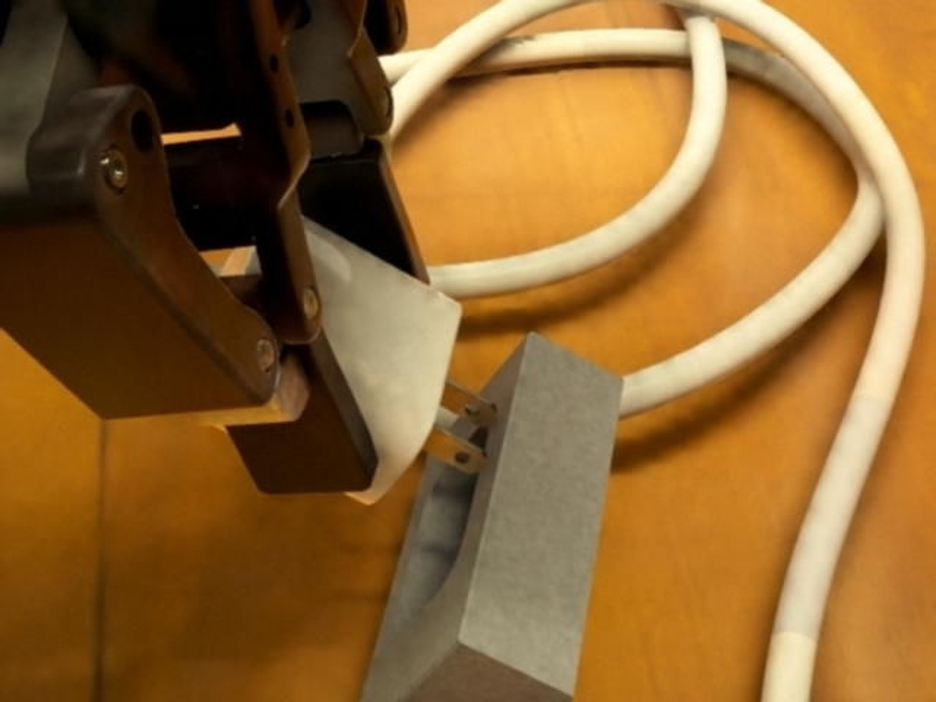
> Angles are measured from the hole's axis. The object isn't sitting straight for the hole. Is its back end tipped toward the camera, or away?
Toward
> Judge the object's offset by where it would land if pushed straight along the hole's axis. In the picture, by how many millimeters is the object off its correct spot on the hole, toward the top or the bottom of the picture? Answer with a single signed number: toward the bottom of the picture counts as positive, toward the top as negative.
-18.3 mm
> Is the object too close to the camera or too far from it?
Too close
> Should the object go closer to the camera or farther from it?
Farther
